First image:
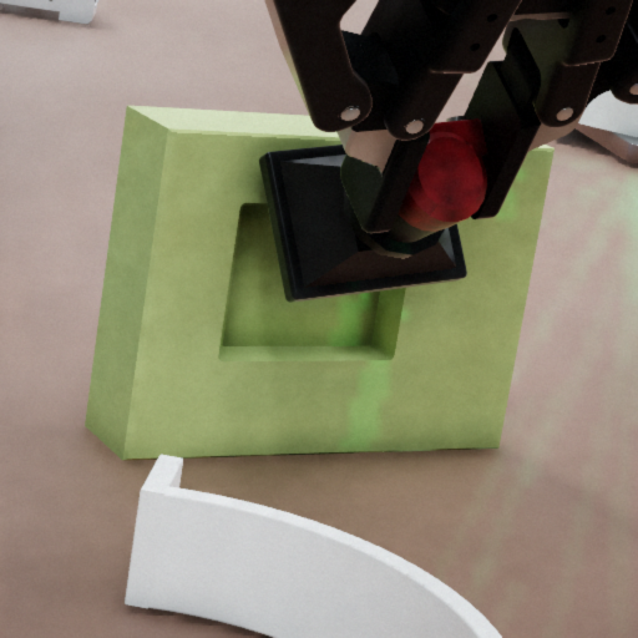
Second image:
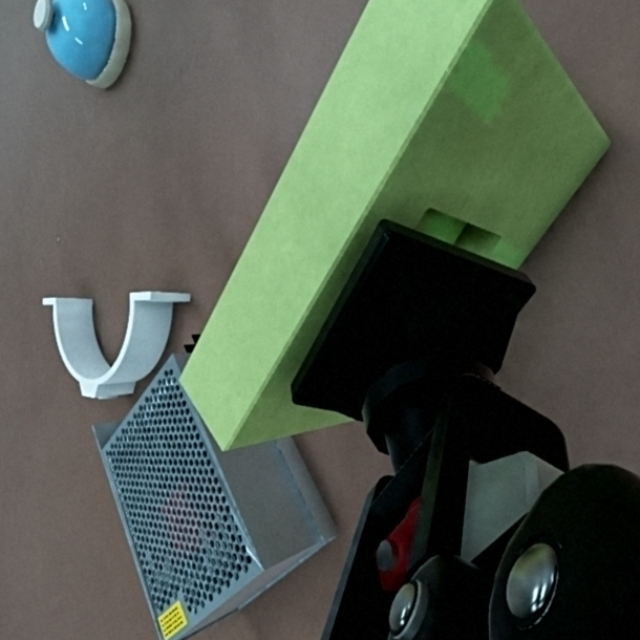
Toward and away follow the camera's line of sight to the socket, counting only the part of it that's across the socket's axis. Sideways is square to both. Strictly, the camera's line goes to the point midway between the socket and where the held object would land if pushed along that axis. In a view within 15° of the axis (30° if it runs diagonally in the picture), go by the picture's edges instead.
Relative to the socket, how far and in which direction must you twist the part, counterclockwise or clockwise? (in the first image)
Twist it 7.8° clockwise.

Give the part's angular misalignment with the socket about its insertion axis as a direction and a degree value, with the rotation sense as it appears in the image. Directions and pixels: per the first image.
anticlockwise 7.8 deg

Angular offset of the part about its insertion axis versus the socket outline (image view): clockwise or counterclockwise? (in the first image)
counterclockwise

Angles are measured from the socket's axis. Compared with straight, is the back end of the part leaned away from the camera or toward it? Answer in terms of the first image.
Toward the camera

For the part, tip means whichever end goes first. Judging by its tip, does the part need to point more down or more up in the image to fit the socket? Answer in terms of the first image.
up

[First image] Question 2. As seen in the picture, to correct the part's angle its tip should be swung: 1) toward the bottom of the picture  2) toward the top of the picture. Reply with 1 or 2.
2

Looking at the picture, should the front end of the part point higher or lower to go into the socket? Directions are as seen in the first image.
higher

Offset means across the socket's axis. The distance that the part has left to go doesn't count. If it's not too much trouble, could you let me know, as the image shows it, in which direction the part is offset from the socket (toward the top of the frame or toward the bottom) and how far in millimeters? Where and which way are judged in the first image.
Toward the top of the frame, 20 mm

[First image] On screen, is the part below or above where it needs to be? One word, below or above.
above

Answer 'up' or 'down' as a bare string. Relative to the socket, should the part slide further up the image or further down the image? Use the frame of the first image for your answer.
down
